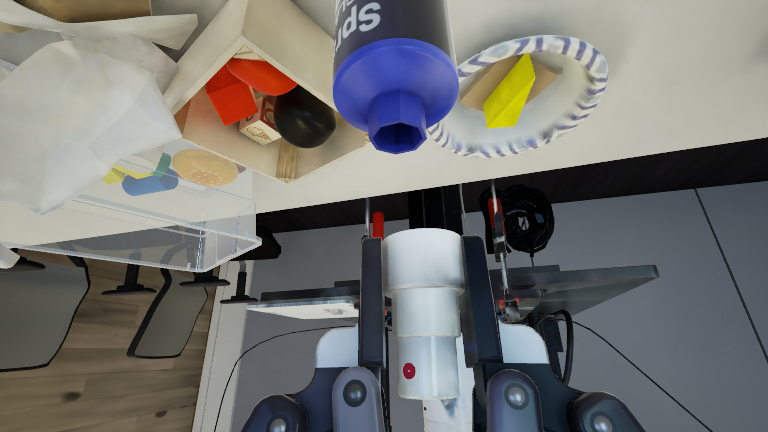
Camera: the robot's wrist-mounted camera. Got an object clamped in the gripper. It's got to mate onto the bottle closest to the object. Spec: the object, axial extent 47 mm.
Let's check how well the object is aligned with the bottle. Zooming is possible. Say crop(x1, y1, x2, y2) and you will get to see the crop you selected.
crop(200, 20, 580, 400)
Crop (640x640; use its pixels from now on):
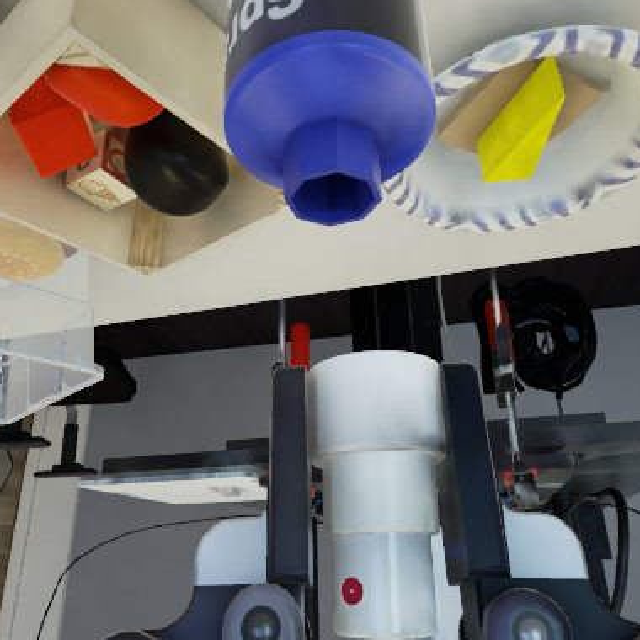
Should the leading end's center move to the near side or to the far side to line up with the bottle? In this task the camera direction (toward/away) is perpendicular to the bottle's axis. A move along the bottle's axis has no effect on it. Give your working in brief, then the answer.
Leading end at (373, 373), bottle at (333, 200)
Gap along the axis ≈ 40.6 mm
Pushed straight on, it lands at (362, 207)
Its miss has a component of 9.0 px to the far side
Scale that way ≈ 2.56 px/mm
Offset = 9.0 / 2.56 = 3.5 mm
=> near side
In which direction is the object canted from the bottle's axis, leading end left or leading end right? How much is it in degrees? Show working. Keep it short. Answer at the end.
Leading end at (373, 373)
30 mm back along its center line: (382, 529)
If it were straight, that would be at (383, 529)
The difference has a component of 0.8 px left
At about 5.49 px/mm, that's 0.8 / 5.49 = 0.1 mm
Its back end leans asin(0.1 / 30) = 0° that way
=> 0°
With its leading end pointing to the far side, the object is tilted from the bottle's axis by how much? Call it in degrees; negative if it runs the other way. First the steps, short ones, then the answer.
If it were straight, the object would be seen about 72° from end-on
It's seen about 71° from end-on
Its back end leans 72 - 71 = 1° to the near side, so its leading end points to the far side
=> 1
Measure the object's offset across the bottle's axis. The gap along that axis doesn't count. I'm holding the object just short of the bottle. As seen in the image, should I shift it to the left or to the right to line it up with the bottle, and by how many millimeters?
To the left, 6.4 mm
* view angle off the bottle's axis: 54°
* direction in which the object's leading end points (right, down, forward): [-0.01, -0.92, 0.40]
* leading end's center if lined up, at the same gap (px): (340, 370)
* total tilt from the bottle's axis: 1°
